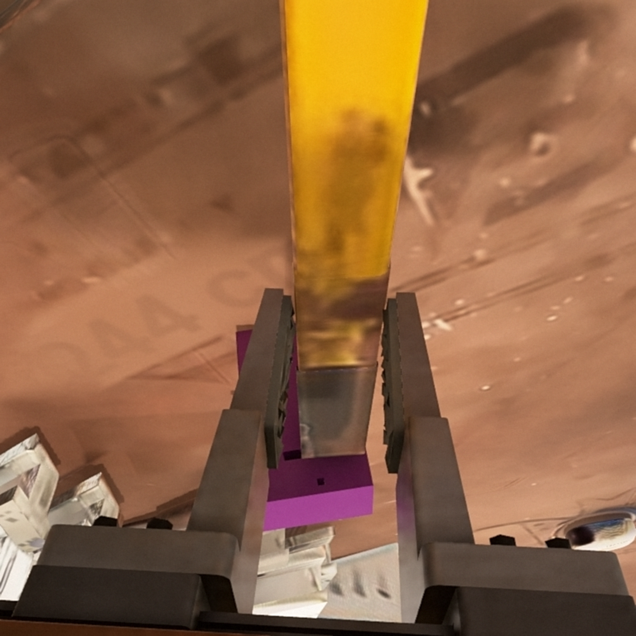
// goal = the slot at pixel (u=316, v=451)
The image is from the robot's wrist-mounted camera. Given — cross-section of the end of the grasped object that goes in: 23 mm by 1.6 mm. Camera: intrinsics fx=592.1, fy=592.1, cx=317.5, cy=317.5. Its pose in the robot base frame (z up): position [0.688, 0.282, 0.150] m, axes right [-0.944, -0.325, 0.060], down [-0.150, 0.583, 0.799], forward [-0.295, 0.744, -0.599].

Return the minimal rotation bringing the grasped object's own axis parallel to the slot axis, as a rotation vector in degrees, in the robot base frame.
[1, 0, 3]

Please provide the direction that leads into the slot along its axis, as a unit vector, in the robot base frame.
[-0.38, 0.92, 0.00]

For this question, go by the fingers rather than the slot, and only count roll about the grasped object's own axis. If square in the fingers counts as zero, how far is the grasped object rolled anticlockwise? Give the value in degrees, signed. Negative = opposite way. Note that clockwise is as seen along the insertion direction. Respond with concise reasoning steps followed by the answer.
Across its leading end, its midline runs from (302, 456) to (363, 452)
Square in the fingers, that would run from (302, 452) to (363, 455)
So it's rolled about 7° anticlockwise
Answer: 7

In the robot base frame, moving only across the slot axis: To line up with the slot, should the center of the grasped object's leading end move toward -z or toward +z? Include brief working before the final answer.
Move to the right ≈ -6.0 mm, along [-0.92, -0.38, -0.05]
Move further from the camera ≈ 3.8 mm, along [0.04, 0.02, -1.00]
z: -6.0 × -0.05 + 3.8 × -1.0 = -3.5 mm
Answer: -z

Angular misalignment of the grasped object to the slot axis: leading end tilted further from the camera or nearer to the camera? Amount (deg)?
further, 1°

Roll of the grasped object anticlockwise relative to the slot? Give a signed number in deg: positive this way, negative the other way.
-4

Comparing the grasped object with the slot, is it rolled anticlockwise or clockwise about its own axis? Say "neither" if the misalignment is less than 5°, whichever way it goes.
neither

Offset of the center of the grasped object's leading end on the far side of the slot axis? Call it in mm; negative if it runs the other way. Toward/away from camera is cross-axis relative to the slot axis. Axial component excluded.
-3.8

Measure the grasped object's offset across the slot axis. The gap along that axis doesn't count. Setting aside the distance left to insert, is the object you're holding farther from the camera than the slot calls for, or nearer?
Nearer

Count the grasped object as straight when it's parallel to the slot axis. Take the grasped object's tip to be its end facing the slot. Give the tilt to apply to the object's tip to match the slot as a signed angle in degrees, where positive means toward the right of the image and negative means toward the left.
+3°

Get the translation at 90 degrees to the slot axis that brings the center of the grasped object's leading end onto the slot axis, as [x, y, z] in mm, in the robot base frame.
[5.7, 2.3, -3.5]
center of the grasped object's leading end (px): (333, 454)
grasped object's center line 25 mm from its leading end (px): (334, 424)
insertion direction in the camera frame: [0.06, 0.60, 0.80]
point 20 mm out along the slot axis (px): (312, 427)
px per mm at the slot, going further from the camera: 2.5
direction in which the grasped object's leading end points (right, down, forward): [0.00, 0.58, 0.81]
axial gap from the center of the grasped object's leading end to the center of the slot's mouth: 3.9 mm
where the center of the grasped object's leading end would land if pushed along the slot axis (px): (333, 458)
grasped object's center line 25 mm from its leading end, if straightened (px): (330, 423)
